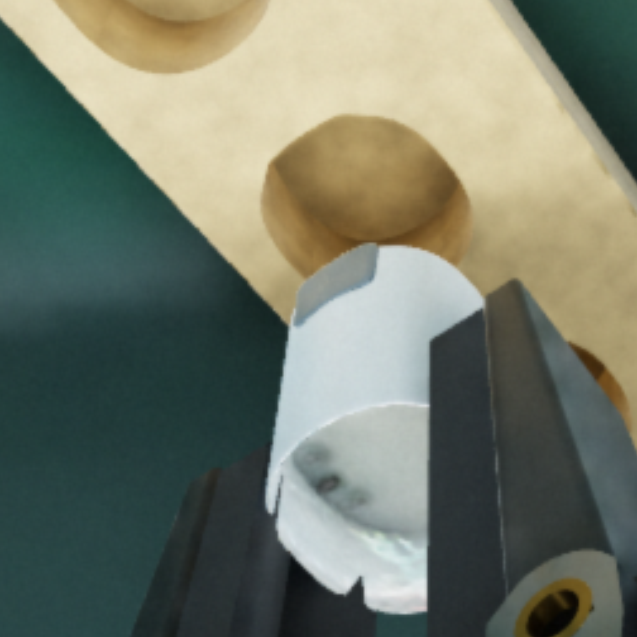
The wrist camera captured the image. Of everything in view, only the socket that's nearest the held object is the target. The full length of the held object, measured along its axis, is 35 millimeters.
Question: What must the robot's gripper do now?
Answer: Shift the held object 3.6 mm left and 6.9 mm towards the camera. Then push it straight in.
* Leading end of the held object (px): (397, 336)
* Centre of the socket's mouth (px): (367, 214)
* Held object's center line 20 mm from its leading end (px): (398, 427)
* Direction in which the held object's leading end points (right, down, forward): [-0.05, -0.52, 0.86]
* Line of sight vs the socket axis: 27.8°
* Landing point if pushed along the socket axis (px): (393, 255)
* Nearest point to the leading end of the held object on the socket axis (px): (368, 293)
